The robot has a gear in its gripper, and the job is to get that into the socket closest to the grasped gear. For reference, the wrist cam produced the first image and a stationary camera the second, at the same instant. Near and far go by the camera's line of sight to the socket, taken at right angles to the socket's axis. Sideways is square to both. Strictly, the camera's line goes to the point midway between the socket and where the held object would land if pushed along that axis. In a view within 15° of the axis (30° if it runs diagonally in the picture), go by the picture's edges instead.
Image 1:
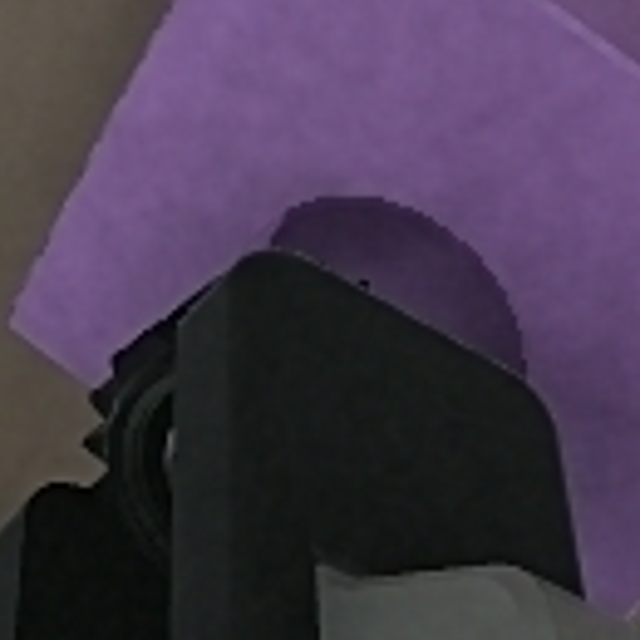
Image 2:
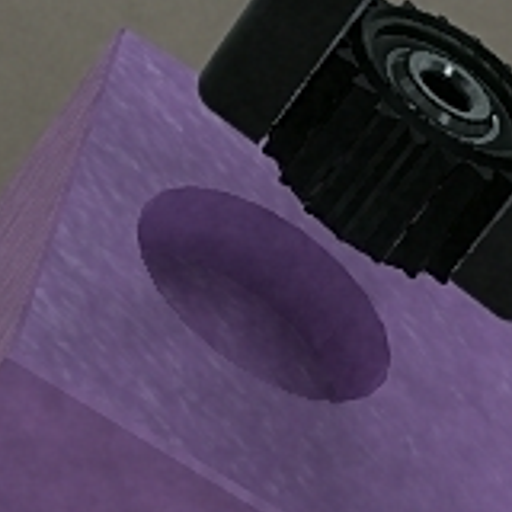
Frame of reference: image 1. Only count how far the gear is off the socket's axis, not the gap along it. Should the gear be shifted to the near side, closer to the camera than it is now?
No
